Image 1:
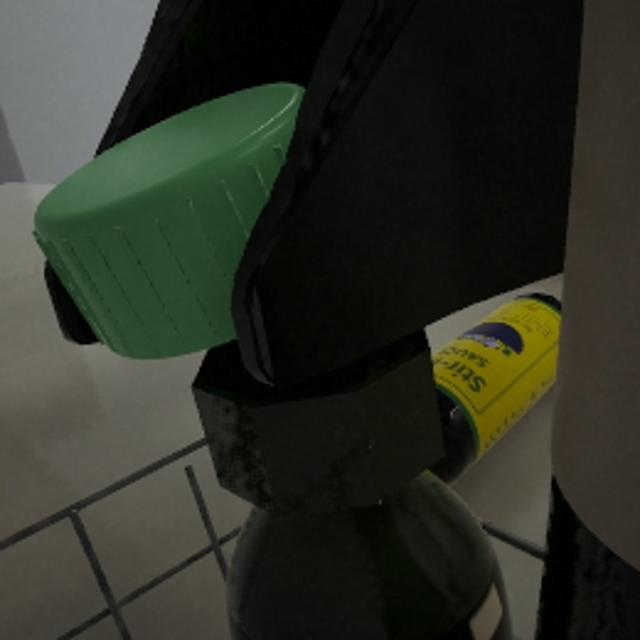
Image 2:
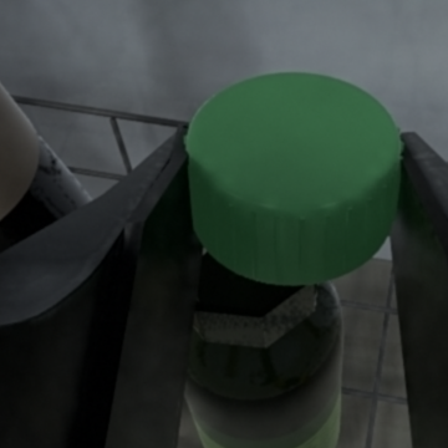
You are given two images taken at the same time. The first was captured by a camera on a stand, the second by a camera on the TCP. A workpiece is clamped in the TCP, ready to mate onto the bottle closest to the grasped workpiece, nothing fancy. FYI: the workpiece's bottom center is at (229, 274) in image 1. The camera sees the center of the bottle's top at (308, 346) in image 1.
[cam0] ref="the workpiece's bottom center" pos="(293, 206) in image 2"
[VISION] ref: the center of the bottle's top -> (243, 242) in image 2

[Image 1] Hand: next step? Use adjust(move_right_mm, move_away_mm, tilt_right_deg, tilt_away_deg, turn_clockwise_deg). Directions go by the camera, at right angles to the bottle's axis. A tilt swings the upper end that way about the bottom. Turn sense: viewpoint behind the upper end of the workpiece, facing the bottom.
adjust(7.9, -6.1, 12, 7, 0)
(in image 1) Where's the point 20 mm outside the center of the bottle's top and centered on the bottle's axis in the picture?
(276, 190)
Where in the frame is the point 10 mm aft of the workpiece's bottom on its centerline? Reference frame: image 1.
(195, 205)
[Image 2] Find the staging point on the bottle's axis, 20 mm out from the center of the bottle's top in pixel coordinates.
(232, 185)
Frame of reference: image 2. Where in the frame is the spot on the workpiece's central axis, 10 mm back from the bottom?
(293, 165)
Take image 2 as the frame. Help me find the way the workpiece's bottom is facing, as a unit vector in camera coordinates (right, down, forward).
[-0.03, 0.77, 0.64]
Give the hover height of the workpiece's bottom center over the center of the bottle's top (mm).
9.8
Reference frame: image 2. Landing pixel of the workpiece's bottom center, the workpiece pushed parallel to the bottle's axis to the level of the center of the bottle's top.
(295, 233)
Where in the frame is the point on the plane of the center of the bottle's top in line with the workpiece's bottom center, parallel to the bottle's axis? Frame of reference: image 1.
(245, 343)
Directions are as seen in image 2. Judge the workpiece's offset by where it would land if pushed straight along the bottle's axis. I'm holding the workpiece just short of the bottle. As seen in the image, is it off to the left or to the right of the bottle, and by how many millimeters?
To the right, 10.0 mm
